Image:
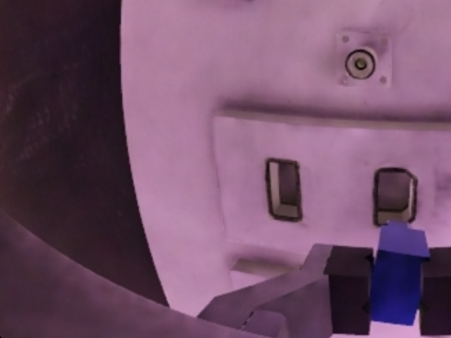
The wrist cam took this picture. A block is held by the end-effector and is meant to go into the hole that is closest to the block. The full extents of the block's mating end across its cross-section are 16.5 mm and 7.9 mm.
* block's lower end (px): [396, 244]
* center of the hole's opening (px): [395, 199]
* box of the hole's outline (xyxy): [377, 172, 412, 225]
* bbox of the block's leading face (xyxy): [379, 219, 412, 266]
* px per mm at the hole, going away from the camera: 2.6
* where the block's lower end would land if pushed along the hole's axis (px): [395, 221]
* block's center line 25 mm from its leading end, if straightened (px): [398, 301]
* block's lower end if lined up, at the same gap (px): [395, 221]
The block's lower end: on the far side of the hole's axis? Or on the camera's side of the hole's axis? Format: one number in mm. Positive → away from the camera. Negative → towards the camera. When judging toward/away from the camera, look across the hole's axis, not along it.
+8.7
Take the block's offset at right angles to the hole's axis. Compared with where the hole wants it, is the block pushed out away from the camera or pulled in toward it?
Pushed out
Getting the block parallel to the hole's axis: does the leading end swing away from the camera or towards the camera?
towards
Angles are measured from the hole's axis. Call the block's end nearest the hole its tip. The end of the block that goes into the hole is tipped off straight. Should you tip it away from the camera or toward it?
toward
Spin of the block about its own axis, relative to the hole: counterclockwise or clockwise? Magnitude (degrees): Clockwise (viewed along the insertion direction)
clockwise, 7°
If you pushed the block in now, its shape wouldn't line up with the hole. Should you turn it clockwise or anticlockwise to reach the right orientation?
Turn it anticlockwise.
